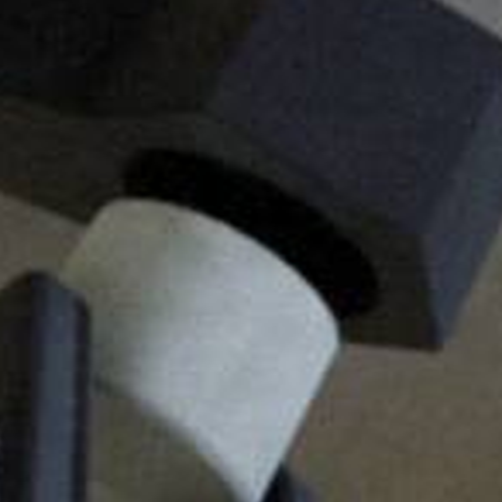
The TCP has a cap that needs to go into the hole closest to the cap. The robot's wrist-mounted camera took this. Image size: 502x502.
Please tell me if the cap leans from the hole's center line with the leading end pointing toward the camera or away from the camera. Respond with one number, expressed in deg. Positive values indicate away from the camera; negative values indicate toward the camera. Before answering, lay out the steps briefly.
Leading end at (212, 286)
10 mm back along its center line: (164, 373)
If it were straight, that would be at (163, 375)
The difference has a component of 2.2 px toward the camera
At about 3.03 px/mm, that's 2.2 / 3.03 = 0.7 mm
Its tail end leans asin(0.7 / 10) = 4° that way, so its leading end points away from the camera
Final answer: 4
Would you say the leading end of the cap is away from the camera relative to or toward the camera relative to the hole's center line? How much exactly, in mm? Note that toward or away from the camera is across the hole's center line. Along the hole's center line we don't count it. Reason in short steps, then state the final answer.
Leading end at (212, 286), hole at (247, 237)
Gap along the axis ≈ 9.7 mm
Pushed straight in, it lands at (257, 204)
Its miss has a component of 33.1 px toward the camera
Scale that way ≈ 3.83 px/mm
Offset = 33.1 / 3.83 = 8.6 mm
Final answer: 8.6 mm toward
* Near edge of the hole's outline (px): (276, 185)
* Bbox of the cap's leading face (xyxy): [95, 199, 338, 366]
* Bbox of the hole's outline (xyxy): [122, 149, 380, 318]
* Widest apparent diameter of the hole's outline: 289 px
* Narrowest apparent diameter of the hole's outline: 109 px
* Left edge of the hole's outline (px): (121, 167)
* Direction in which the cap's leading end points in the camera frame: [0.47, -0.73, 0.49]
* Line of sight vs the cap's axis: 66 degrees
